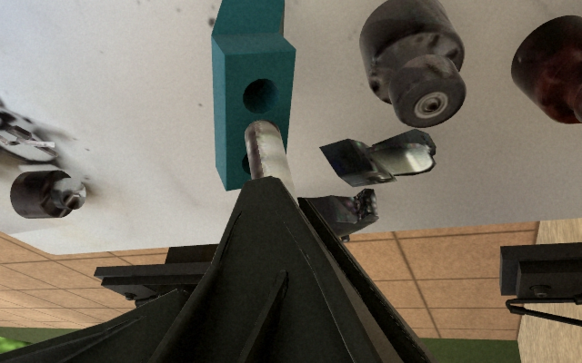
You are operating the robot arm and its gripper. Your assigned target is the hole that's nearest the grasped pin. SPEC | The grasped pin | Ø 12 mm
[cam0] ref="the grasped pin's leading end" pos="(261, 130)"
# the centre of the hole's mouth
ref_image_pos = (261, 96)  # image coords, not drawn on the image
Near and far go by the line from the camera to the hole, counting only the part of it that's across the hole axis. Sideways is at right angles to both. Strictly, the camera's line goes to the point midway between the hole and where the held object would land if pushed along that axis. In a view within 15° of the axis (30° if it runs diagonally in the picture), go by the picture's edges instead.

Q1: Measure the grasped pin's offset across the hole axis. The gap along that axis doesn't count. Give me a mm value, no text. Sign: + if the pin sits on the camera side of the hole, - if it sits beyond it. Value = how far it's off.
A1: -2.3

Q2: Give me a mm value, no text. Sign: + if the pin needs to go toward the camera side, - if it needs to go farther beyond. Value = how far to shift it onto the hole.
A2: 2.3

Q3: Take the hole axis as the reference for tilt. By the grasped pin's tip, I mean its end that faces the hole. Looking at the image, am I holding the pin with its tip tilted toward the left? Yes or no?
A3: No

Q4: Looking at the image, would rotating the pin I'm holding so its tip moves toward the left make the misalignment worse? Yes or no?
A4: No

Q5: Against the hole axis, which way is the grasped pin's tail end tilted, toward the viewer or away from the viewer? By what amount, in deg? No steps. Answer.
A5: away, 4 deg

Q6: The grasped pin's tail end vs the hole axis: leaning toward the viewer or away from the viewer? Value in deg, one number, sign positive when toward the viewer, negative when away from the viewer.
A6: -4
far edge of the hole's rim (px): (270, 110)
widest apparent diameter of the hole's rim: 38 px
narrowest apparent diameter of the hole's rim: 33 px
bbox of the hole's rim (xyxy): [242, 78, 279, 113]
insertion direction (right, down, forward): [-0.37, -0.60, 0.71]
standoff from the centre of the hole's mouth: 14.3 mm
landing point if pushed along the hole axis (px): (249, 111)
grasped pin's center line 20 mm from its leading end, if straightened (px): (282, 163)
